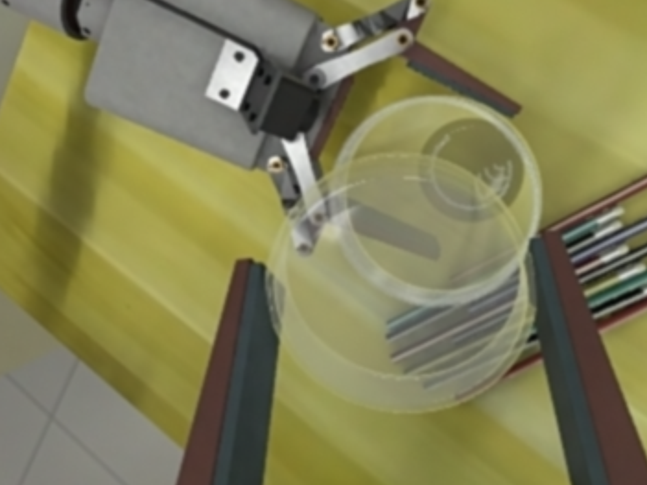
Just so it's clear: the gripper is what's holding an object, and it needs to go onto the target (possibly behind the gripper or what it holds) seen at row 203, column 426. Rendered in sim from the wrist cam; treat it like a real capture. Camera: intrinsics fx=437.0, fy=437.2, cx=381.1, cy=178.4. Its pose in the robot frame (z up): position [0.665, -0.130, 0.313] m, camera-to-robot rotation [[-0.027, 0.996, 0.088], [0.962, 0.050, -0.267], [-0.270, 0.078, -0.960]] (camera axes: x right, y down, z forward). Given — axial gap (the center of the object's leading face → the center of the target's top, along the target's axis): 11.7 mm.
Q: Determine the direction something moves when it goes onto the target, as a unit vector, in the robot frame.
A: [0.00, 0.00, -1.00]
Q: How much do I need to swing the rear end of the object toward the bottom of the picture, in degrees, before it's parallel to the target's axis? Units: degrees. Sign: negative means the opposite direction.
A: -9
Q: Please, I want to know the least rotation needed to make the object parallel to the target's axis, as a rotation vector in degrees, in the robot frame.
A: [10, -9, 0]
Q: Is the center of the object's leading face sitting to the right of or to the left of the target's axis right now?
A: left
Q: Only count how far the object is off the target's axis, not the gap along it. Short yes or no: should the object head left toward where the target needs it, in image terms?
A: No
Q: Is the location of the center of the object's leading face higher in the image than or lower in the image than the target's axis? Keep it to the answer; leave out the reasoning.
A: lower
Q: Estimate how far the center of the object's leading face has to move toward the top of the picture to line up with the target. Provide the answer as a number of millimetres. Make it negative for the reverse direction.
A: 19.3
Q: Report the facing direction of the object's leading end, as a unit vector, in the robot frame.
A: [-0.15, -0.17, -0.97]
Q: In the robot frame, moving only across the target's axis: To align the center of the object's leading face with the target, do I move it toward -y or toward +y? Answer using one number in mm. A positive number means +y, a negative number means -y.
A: 5.1
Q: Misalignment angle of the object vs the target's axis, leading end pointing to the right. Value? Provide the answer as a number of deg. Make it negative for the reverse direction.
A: -10
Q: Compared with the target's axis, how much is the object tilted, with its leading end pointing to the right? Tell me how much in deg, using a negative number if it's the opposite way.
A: -10
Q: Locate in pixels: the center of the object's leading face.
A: (400, 273)
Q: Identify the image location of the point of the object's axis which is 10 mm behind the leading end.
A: (397, 290)
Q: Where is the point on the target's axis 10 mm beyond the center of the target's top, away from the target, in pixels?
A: (420, 207)
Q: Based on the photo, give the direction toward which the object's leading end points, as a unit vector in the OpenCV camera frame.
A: [0.10, -0.23, 0.97]
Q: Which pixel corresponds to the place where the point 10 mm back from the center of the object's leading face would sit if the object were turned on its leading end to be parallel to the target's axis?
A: (391, 284)
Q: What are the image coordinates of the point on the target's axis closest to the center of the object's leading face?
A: (419, 208)
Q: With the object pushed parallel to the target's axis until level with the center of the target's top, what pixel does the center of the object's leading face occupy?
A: (408, 263)
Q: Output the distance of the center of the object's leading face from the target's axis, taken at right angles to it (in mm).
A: 20.1
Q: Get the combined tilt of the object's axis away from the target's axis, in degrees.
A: 13
